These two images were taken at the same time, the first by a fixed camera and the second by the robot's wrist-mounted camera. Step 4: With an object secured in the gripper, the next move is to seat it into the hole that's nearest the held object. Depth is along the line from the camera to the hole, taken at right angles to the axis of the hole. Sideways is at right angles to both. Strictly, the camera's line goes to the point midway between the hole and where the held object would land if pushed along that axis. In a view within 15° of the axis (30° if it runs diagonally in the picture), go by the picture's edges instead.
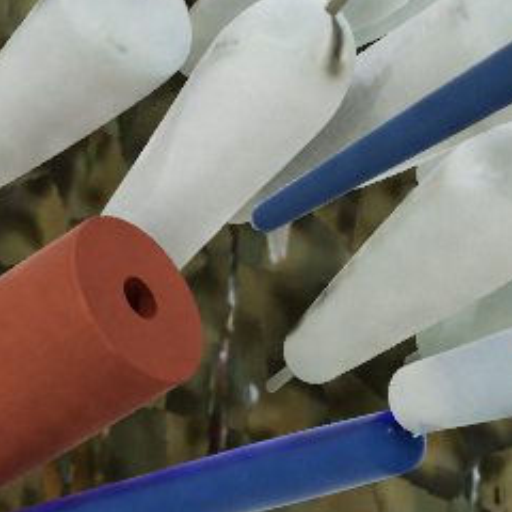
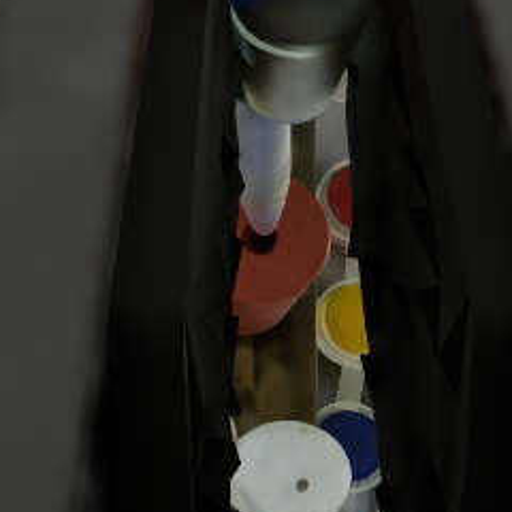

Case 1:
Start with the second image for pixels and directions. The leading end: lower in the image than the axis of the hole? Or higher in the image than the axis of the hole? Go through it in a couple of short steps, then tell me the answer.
Leading end at [264, 224], hole at [259, 237]
Gap along the axis ≈ 18.6 mm
Pushed straight in, it lands at [271, 226]
Its miss has a component of 10.8 px toward the top of the picture
Scale that way ≈ 6.54 px/mm
Offset = 10.8 / 6.54 = 1.7 mm
Answer: higher

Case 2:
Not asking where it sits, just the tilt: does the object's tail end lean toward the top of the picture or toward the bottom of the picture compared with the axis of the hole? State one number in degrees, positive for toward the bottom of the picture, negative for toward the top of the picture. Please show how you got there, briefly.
Leading end at [264, 224]
50 mm back along its center line: [263, 180]
If it were straight, that would be at [235, 217]
The difference has a component of 37.4 px toward the top of the picture
At about 9.62 px/mm, that's 37.4 / 9.62 = 3.9 mm
Its tail end leans asin(3.9 / 50) = 4° that way, so its leading end points toward the bottom of the picture
Answer: -4

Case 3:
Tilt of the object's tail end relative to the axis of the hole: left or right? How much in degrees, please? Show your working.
Leading end at [264, 224]
50 mm back along its center line: [263, 180]
If it were straight, that would be at [235, 217]
The difference has a component of 28.0 px right
At about 9.76 px/mm, that's 28.0 / 9.76 = 2.9 mm
Its tail end leans asin(2.9 / 50) = 3° that way, so its leading end points left
Answer: 3 deg right

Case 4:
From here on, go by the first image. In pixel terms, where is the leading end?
[255, 224]

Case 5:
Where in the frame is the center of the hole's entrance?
[140, 297]

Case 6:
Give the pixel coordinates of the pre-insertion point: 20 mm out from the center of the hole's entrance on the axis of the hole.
[275, 213]

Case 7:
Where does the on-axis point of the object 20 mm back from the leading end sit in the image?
[394, 140]

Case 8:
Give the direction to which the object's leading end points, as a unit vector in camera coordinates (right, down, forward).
[-0.70, 0.38, 0.61]

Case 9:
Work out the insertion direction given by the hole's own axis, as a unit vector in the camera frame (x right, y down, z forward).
[-0.73, 0.42, 0.53]

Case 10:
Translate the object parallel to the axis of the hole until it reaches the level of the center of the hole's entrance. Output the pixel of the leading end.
[129, 302]
